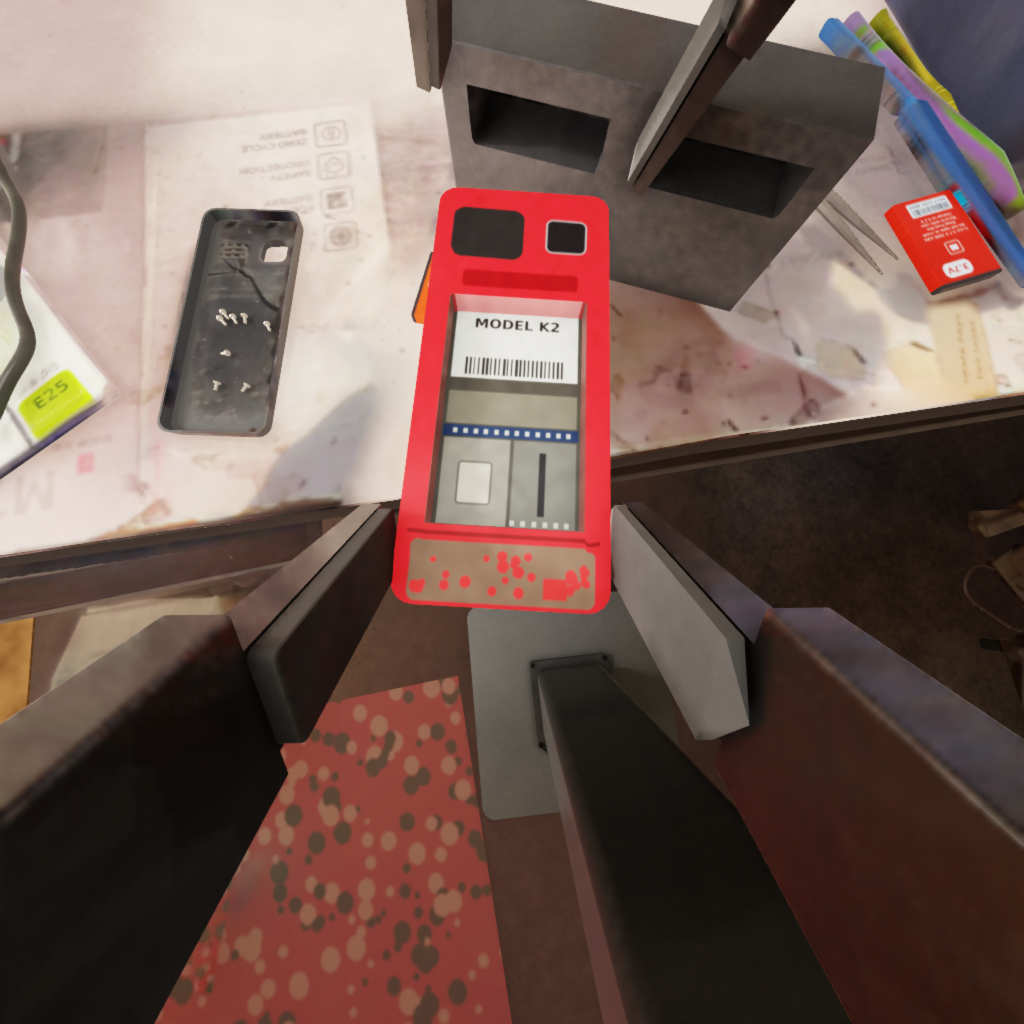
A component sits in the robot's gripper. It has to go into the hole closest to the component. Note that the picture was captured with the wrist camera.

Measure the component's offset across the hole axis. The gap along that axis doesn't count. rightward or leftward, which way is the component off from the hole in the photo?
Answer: rightward
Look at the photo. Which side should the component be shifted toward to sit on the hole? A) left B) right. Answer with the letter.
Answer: A
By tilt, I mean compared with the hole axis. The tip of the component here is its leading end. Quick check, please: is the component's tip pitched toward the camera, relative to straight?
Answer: No
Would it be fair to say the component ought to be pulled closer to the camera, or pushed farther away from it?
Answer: pushed
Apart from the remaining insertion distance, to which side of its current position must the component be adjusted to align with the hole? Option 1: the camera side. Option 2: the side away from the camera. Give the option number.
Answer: 2
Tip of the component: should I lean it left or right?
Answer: Right.
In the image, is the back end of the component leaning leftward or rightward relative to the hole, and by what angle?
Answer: Rightward, 12.1°
